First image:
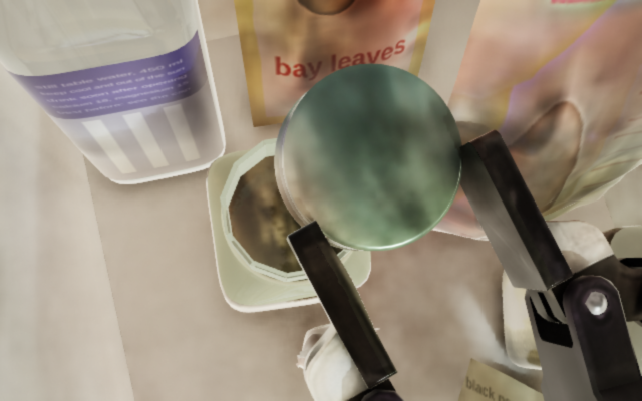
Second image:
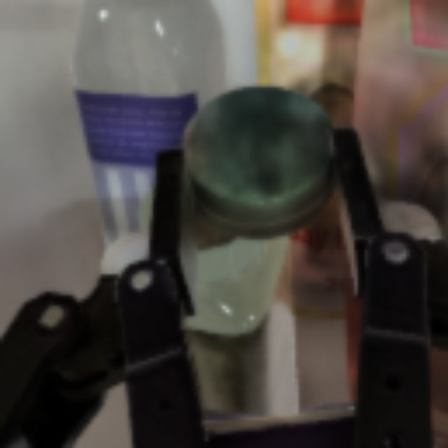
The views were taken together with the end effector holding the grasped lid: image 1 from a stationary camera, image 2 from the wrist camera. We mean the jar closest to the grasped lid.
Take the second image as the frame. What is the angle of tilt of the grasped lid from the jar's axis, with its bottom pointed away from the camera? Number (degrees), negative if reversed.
12.1
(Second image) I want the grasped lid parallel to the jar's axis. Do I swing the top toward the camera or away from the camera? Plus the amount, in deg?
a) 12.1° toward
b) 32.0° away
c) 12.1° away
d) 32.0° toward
c
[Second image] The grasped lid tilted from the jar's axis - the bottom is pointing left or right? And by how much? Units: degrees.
right, 0.7°
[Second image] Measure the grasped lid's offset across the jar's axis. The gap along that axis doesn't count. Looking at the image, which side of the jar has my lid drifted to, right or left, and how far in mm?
Right, 19 mm
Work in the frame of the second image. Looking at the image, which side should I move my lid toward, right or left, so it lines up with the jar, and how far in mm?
Left, 19 mm
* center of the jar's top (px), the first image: [293, 204]
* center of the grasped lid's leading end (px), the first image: [359, 162]
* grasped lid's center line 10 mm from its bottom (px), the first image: [369, 159]
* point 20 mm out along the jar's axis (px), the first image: [296, 188]
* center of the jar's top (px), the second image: [200, 206]
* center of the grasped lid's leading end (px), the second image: [260, 174]
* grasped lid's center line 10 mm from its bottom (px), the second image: [258, 151]
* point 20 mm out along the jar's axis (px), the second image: [192, 153]
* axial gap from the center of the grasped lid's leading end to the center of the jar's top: 10 mm
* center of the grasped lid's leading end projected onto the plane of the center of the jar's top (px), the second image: [262, 201]
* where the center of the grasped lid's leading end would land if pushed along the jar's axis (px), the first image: [354, 172]
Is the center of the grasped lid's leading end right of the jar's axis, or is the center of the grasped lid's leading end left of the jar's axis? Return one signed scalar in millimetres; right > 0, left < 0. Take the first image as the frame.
17
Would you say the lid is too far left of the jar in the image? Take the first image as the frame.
No
